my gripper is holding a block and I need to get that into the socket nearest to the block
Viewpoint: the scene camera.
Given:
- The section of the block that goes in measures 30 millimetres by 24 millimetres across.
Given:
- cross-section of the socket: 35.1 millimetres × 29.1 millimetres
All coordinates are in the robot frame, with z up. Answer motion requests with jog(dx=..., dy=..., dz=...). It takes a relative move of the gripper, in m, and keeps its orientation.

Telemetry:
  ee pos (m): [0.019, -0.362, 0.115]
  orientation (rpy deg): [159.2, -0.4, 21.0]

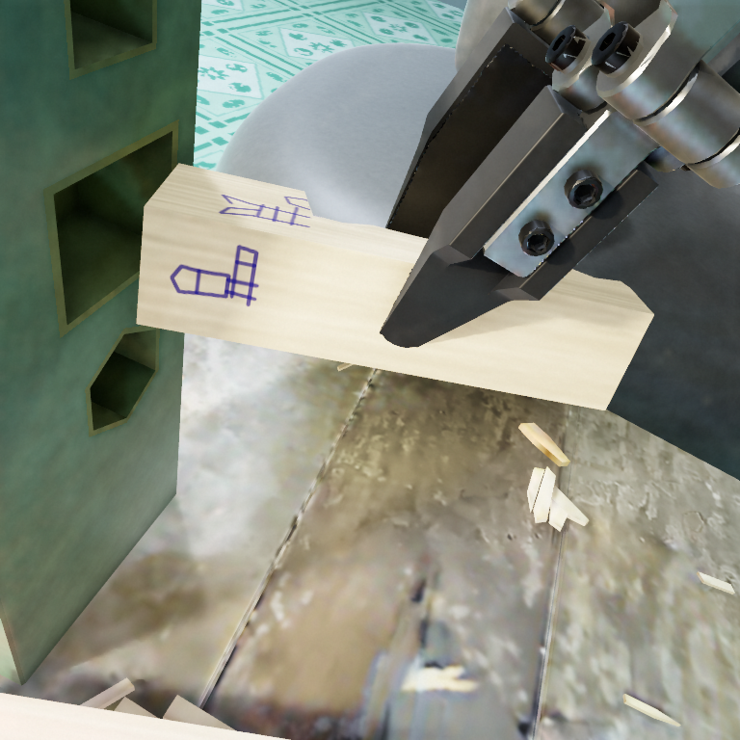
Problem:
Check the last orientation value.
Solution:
[159.2, -0.4, 21.0]

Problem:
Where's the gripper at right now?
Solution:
[0.019, -0.362, 0.115]
